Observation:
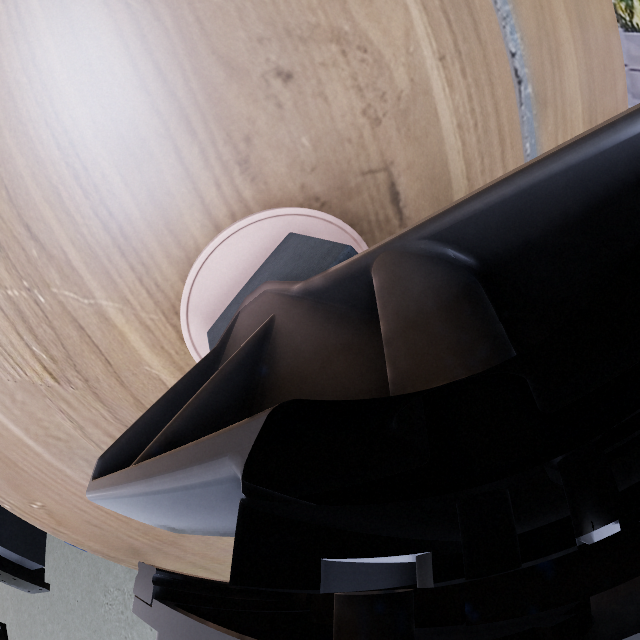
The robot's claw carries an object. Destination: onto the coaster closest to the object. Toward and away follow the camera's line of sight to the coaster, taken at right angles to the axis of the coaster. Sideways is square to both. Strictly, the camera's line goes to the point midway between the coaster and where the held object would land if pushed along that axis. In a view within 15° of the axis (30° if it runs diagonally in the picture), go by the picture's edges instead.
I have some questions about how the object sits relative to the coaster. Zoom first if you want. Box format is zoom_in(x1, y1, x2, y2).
zoom_in(90, 130, 450, 490)
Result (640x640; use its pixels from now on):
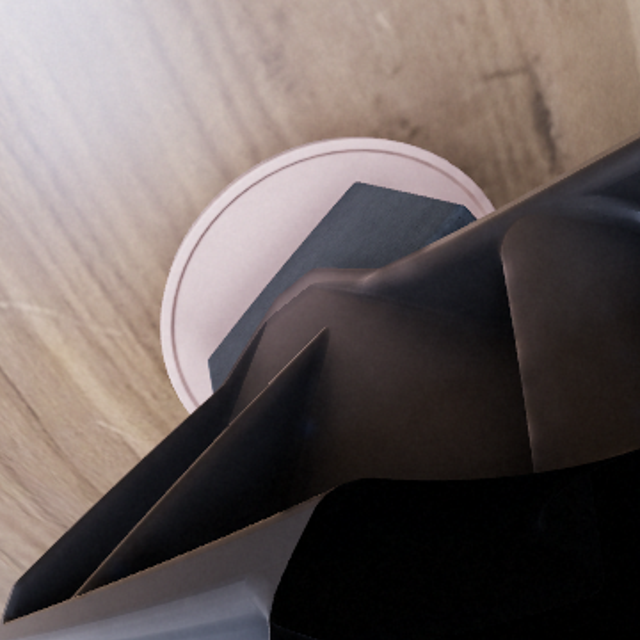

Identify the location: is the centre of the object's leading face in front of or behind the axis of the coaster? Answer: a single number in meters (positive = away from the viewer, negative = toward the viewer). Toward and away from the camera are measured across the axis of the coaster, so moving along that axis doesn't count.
-0.0008

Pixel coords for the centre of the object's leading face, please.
(359, 335)

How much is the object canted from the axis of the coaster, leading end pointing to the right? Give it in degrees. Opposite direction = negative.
-5

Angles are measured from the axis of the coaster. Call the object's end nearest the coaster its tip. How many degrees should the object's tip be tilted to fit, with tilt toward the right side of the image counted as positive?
5°

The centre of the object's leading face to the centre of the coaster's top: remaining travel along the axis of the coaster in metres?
0.0072 m

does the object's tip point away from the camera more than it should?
yes

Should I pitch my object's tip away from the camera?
No.

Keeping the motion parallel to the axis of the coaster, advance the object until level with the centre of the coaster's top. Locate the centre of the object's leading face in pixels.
(350, 321)

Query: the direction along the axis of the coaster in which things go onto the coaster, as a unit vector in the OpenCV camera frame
[-0.38, -0.48, 0.79]

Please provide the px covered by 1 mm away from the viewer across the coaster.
3.3

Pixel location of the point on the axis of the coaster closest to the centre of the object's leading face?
(358, 338)

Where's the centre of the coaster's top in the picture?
(350, 324)

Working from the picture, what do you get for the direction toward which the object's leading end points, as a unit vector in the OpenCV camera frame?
[-0.38, -0.32, 0.87]

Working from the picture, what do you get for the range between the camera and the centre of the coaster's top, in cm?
14.3 cm

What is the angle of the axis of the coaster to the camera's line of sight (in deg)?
33
